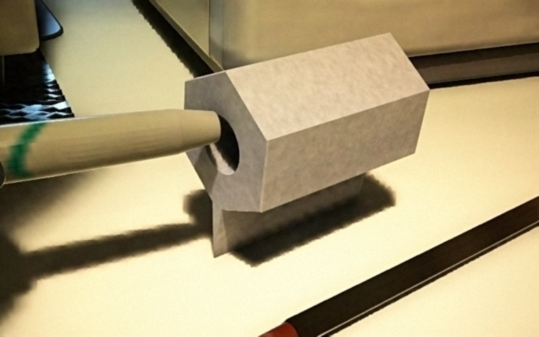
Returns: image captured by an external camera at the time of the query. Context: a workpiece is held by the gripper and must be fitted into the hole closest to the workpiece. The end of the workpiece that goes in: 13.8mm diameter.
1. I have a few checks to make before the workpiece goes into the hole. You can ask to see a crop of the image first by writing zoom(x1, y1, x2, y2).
zoom(90, 0, 370, 280)
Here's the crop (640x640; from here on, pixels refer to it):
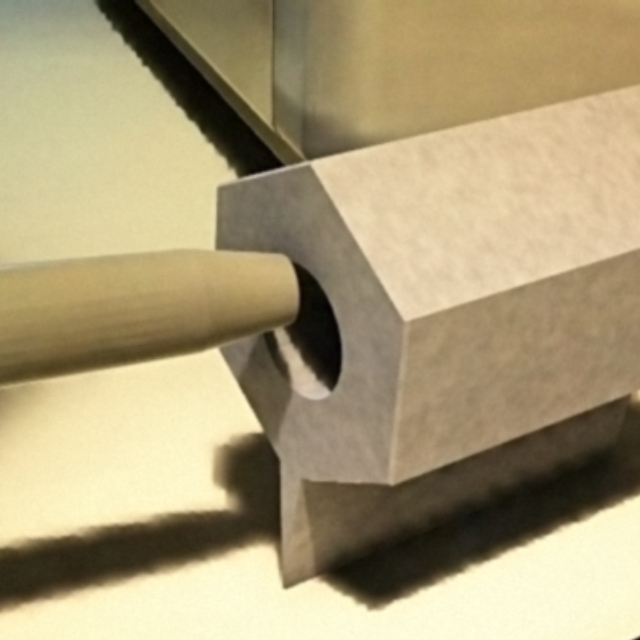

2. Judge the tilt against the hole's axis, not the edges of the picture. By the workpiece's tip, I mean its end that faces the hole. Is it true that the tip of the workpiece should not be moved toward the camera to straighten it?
Yes

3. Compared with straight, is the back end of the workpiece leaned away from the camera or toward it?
Away from the camera

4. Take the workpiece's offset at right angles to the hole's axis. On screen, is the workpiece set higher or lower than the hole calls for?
higher

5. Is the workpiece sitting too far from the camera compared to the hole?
No

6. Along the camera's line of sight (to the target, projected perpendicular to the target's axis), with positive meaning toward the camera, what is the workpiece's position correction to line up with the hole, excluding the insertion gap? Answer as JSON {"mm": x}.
{"mm": -4}

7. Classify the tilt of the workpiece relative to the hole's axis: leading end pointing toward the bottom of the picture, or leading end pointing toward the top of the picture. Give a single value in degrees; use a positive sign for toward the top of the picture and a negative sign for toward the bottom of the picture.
-8
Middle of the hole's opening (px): [299, 330]
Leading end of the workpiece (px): [287, 288]
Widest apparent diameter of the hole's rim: 143 px
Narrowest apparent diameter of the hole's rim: 74 px
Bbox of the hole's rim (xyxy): [259, 260, 342, 399]
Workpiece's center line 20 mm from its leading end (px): [125, 310]
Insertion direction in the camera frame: [0.78, -0.27, 0.56]
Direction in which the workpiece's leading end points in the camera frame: [0.90, -0.15, 0.41]
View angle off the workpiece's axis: 70 deg
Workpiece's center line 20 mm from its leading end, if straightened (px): [141, 330]
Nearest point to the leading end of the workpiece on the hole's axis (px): [283, 335]
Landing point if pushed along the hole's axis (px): [303, 284]
